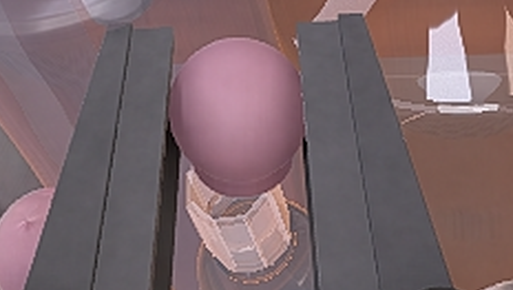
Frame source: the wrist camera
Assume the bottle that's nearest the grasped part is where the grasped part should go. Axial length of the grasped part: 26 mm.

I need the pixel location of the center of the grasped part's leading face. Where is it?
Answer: [242, 154]
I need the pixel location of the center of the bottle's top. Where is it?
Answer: [228, 181]
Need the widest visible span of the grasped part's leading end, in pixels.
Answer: 102
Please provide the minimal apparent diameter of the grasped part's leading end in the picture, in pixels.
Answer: 83
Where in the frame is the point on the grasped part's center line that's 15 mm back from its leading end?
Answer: [238, 101]
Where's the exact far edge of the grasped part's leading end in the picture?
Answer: [225, 117]
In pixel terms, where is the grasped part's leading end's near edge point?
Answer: [260, 195]
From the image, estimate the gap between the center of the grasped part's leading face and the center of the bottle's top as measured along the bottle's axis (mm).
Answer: 8.6
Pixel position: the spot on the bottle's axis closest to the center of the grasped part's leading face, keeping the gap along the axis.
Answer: [218, 158]
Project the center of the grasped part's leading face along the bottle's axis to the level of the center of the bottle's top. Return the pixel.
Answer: [251, 177]
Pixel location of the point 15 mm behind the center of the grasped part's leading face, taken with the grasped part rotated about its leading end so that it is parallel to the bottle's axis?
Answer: [224, 110]
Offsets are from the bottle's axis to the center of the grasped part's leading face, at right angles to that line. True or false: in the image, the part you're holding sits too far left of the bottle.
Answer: False
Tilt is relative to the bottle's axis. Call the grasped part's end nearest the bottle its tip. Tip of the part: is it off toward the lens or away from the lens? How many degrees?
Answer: Toward the lens, 3°
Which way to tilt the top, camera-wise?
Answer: Toward the camera.
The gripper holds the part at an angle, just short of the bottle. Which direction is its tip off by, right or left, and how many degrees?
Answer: Left, 11 degrees
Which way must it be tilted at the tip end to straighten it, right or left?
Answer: right
